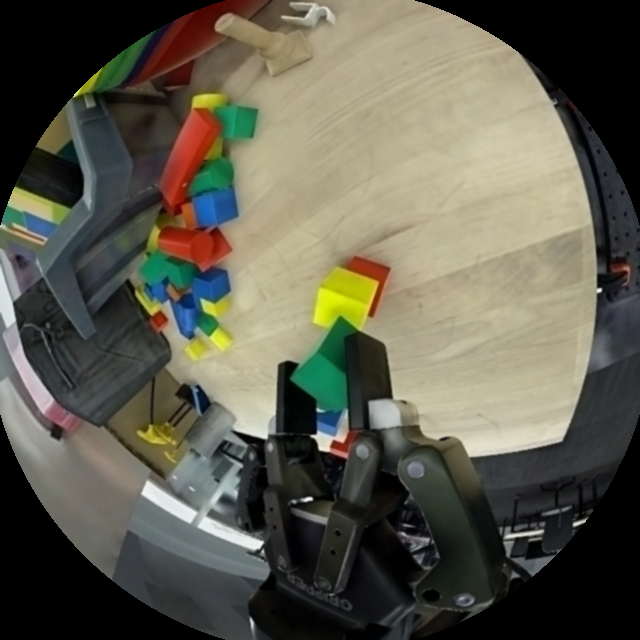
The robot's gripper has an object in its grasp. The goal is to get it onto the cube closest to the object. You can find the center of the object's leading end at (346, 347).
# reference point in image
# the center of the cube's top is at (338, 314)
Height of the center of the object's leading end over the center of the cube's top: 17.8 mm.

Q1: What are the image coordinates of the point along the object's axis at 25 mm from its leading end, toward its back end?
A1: (330, 380)

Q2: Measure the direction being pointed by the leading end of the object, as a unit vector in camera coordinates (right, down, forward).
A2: [0.39, -0.53, 0.75]

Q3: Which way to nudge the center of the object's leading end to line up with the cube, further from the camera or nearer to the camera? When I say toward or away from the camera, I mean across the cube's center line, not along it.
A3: nearer

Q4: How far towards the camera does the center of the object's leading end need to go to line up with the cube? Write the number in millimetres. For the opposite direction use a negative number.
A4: +1.7

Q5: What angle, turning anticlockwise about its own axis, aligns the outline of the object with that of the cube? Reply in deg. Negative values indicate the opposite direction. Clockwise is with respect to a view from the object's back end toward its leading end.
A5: +22

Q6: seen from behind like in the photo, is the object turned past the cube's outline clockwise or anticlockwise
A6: clockwise

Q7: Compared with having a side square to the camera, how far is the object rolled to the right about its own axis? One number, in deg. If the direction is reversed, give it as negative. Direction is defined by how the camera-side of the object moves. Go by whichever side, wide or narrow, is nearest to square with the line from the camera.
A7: +17

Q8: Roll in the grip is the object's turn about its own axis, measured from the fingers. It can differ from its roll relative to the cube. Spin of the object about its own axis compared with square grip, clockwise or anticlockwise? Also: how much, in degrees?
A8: anticlockwise, 17 deg

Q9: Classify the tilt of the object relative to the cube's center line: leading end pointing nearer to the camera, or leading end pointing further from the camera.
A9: further

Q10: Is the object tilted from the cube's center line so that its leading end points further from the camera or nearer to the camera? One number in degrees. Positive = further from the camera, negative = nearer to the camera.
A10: +4
